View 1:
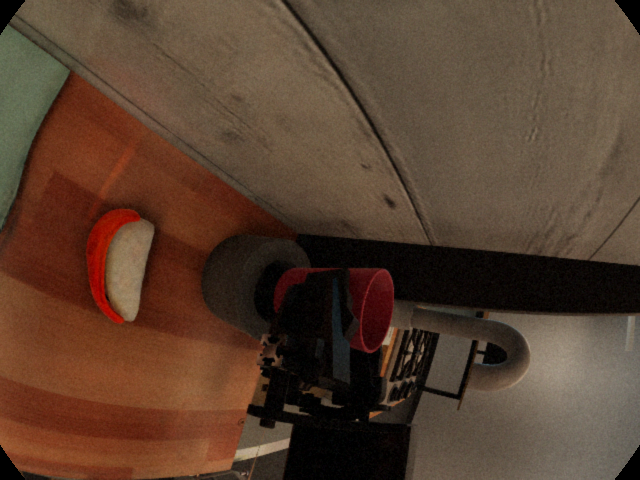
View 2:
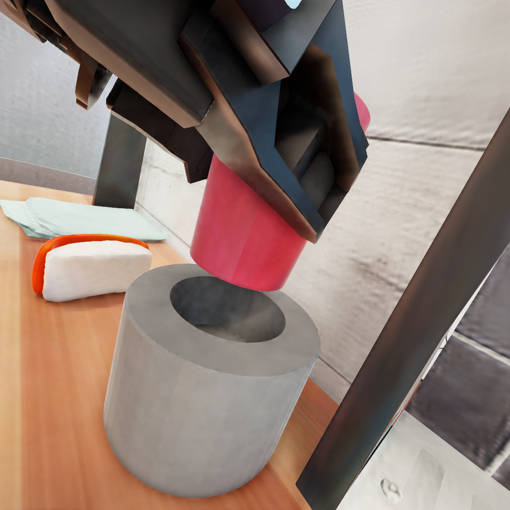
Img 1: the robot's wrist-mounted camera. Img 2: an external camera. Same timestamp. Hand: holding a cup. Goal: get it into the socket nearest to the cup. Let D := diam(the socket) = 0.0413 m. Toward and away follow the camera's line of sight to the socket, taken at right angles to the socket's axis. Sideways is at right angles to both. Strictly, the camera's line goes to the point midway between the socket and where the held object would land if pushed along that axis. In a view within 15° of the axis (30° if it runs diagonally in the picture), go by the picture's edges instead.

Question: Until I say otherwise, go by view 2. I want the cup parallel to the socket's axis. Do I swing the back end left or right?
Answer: Left
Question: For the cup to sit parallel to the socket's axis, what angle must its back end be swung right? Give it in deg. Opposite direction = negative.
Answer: -3
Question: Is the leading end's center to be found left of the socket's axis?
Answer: Yes
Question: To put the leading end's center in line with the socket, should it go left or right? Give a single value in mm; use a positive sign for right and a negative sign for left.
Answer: 1.5
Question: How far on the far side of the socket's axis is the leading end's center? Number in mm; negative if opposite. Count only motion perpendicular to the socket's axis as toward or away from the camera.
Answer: 1.2
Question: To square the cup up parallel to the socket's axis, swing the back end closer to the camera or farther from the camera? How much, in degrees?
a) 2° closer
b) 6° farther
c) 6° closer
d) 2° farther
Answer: a
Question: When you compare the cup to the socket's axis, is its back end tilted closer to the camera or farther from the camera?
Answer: Farther
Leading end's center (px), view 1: [292, 296]
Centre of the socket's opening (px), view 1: [279, 291]
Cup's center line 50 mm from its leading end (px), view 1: [371, 309]
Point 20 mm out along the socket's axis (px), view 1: [303, 299]
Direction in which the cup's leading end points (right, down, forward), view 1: [-0.82, -0.02, 0.58]
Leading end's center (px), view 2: [237, 268]
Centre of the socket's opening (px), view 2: [230, 303]
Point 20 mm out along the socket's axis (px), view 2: [247, 251]
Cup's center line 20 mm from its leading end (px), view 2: [258, 213]
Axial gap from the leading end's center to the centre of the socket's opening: 12.8 mm
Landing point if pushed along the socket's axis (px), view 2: [226, 300]
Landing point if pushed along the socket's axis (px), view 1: [277, 291]
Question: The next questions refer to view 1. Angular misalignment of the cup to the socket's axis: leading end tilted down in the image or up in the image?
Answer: Down
